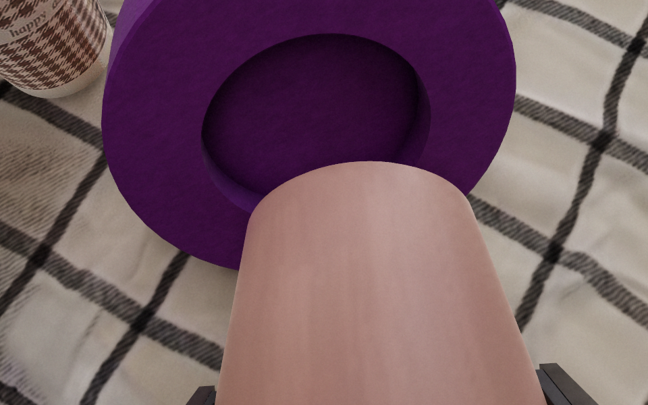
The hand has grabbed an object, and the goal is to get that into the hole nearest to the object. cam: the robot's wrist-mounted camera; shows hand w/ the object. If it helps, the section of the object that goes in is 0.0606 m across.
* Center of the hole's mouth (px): [318, 140]
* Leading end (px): [359, 230]
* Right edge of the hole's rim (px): [430, 103]
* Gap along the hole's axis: 20.6 mm
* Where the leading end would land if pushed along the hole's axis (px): [342, 180]
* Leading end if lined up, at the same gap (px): [334, 191]
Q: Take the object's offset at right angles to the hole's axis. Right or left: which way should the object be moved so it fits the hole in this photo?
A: left
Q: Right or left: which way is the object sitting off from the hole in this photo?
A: right
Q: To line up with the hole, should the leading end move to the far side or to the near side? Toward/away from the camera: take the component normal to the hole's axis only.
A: Near side
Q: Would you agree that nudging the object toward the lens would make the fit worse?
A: No
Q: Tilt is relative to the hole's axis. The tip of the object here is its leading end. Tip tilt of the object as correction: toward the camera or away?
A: As correction, the tip should be tilted 6° away from the camera.
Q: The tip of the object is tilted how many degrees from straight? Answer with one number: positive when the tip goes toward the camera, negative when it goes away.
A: +6°
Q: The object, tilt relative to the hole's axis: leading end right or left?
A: Right
